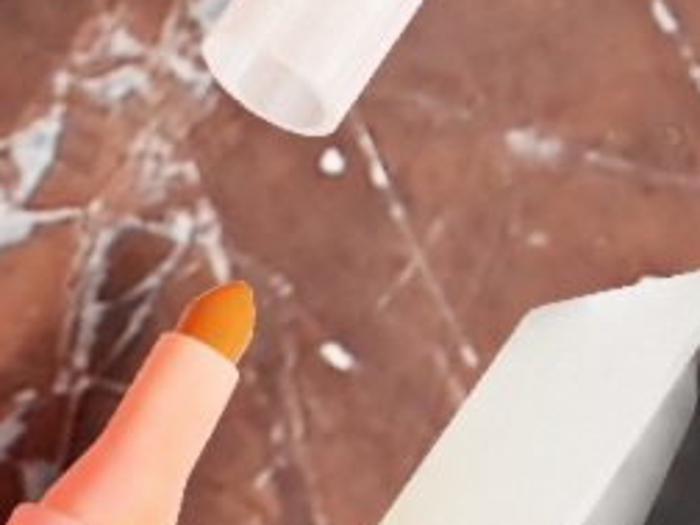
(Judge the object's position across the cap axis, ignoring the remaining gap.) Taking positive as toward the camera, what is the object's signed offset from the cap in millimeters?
+2.5 mm
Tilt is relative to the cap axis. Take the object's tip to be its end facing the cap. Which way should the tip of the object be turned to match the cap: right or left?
Right
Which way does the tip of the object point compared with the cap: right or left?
Left
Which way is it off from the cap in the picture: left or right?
Right
